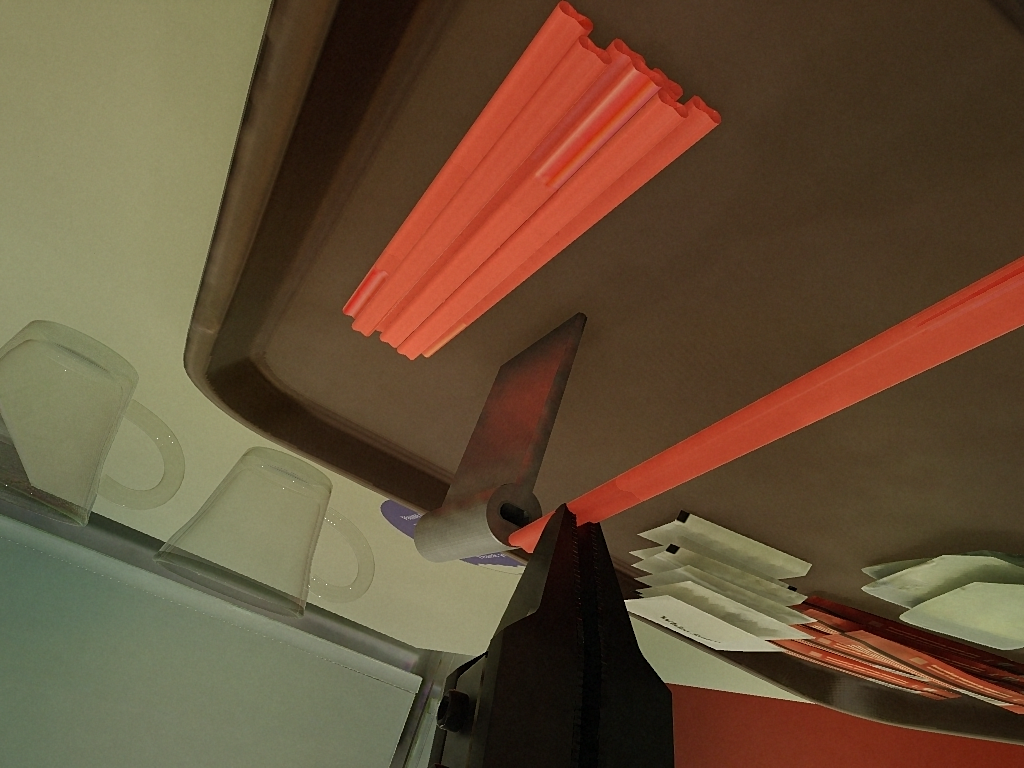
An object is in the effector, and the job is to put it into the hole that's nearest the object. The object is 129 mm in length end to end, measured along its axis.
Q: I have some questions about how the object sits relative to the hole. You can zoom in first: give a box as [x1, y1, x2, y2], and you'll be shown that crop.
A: [480, 450, 620, 590]
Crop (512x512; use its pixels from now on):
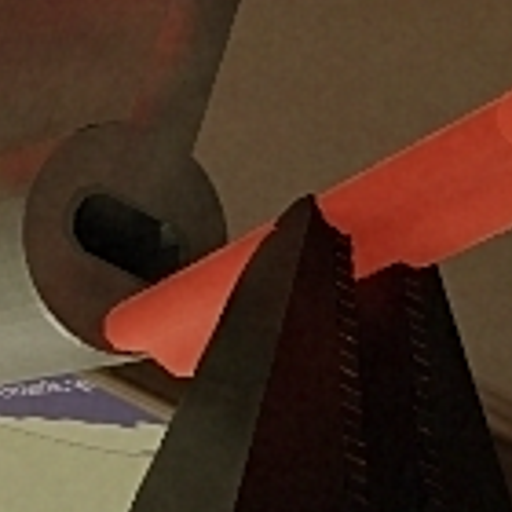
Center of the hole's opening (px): (127, 238)
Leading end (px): (153, 341)
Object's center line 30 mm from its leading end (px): (411, 211)
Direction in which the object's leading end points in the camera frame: [-0.42, 0.40, 0.82]
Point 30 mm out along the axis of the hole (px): (398, 163)
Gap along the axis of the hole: 2.0 mm
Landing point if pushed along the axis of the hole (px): (137, 344)

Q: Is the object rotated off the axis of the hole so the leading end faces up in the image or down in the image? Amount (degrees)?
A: Down, 7°

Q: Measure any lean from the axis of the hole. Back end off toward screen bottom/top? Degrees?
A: Toward screen top, 7°

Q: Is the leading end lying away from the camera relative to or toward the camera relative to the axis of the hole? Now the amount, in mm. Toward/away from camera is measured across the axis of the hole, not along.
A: Toward, 1.0 mm
